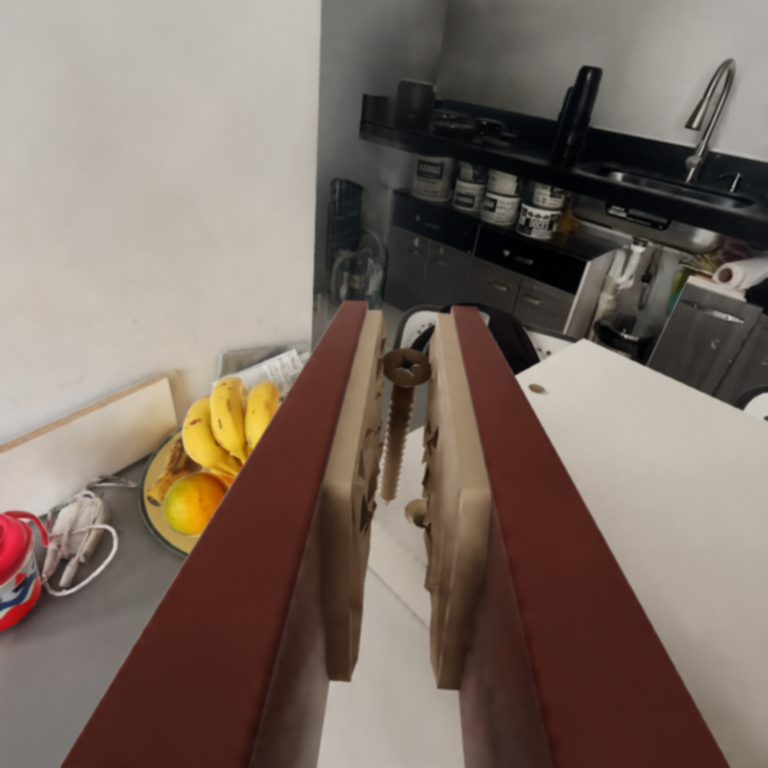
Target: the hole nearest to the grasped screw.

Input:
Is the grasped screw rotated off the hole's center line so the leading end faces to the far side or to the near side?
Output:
far side
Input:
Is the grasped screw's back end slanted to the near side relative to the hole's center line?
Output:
yes
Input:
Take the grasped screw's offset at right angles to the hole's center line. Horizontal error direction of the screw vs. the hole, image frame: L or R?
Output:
L
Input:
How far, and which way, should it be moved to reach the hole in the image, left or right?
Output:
7.4 mm right
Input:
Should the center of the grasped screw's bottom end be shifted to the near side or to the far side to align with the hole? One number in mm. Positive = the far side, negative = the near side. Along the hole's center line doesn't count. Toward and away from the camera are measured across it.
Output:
3.6
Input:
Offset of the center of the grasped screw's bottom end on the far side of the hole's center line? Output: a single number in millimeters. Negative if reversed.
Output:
-3.6
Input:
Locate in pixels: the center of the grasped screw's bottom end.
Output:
(386, 506)
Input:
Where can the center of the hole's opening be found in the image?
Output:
(423, 513)
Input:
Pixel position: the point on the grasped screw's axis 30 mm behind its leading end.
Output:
(402, 397)
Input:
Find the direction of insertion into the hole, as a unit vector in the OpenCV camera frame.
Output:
[-0.11, 0.83, 0.55]
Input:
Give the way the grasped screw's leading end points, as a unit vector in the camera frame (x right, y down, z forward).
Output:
[-0.08, 0.71, 0.70]
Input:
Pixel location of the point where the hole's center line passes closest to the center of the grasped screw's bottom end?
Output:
(426, 500)
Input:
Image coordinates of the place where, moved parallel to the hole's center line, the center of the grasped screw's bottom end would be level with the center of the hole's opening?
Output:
(384, 519)
